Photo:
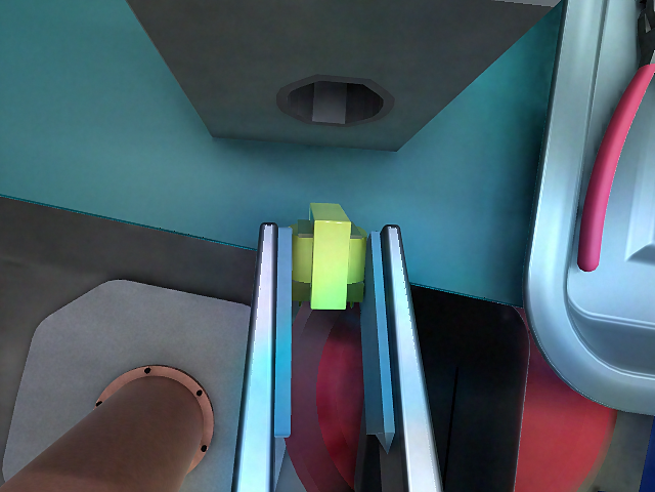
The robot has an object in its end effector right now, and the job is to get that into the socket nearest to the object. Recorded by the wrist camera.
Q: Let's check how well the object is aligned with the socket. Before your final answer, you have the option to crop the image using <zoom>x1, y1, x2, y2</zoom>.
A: <zoom>220, 90, 530, 400</zoom>
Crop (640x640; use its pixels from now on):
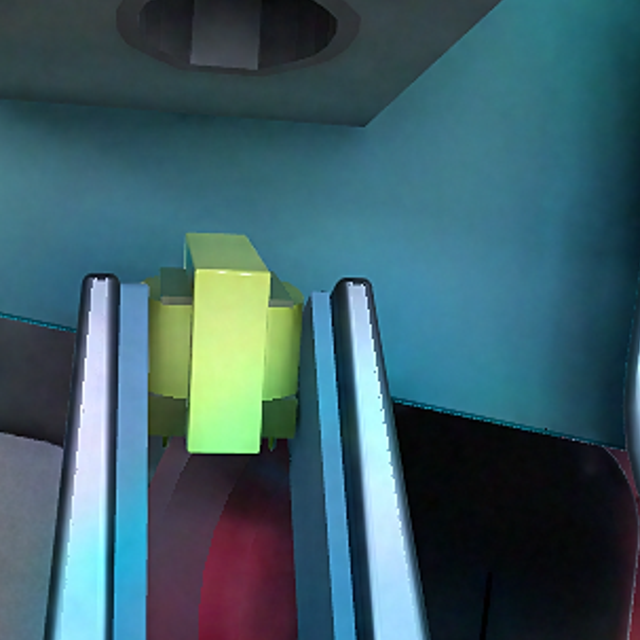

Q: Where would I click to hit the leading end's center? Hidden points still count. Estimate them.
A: (223, 249)

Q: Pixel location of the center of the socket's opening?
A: (236, 30)

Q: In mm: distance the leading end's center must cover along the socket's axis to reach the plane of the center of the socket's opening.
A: 24.9 mm

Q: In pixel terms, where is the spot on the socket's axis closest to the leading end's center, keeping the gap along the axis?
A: (223, 247)

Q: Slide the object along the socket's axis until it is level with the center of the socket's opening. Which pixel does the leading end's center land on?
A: (235, 37)

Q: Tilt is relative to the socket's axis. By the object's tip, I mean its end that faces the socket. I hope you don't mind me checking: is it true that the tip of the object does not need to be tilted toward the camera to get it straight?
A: Yes

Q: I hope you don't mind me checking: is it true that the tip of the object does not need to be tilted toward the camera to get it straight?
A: Yes

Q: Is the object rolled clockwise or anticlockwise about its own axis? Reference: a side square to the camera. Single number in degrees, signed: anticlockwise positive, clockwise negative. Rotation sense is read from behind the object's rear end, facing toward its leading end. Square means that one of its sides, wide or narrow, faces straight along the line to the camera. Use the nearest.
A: -5

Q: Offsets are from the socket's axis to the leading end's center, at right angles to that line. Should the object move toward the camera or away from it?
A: toward

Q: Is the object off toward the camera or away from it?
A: away
